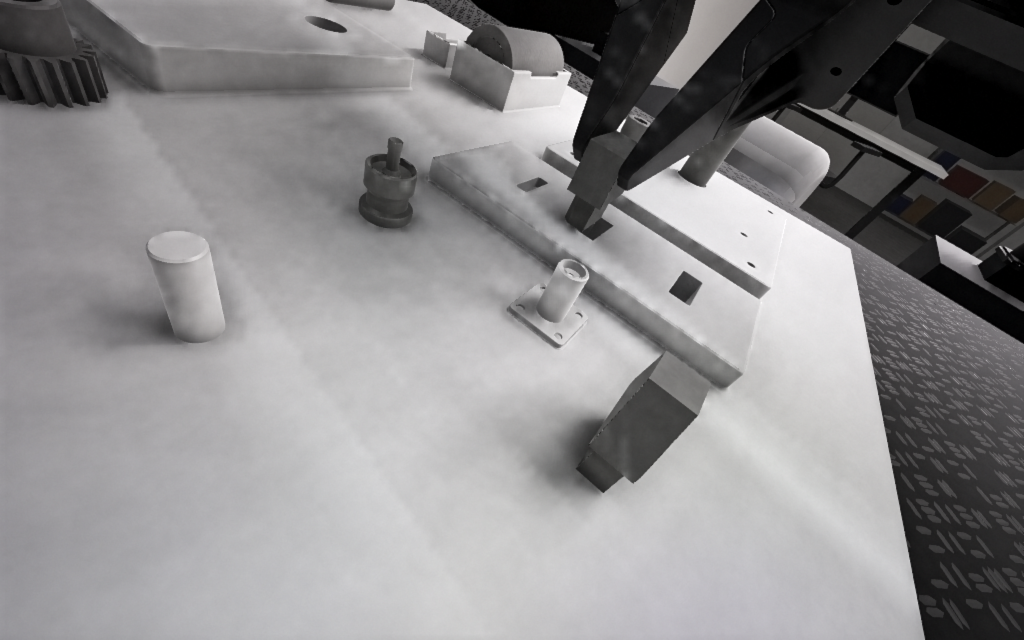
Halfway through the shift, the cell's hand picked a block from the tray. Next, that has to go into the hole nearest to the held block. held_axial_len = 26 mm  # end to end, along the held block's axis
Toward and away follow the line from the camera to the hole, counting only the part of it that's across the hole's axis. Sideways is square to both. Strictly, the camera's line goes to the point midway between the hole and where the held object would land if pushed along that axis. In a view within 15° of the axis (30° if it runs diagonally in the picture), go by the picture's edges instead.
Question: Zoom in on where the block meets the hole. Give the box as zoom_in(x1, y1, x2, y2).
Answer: zoom_in(500, 90, 670, 260)
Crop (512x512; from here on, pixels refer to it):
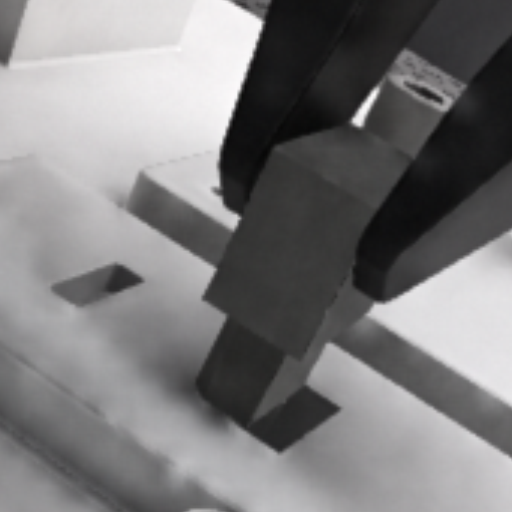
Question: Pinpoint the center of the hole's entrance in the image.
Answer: [277, 405]
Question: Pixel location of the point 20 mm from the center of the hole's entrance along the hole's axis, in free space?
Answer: [365, 246]
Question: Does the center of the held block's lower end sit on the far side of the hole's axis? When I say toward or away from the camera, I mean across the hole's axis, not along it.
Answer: no
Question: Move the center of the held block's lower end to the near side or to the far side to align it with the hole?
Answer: far side
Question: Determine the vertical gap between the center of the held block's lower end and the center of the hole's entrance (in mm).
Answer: 1.6
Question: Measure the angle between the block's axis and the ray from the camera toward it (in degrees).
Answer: 65
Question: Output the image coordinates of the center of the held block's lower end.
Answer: [247, 386]
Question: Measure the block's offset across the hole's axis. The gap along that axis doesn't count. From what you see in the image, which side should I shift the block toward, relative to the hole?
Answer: The right
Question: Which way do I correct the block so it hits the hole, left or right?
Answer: right
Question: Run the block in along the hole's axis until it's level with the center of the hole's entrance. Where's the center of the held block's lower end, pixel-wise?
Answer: [241, 398]
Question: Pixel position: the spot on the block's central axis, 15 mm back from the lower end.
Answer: [310, 266]
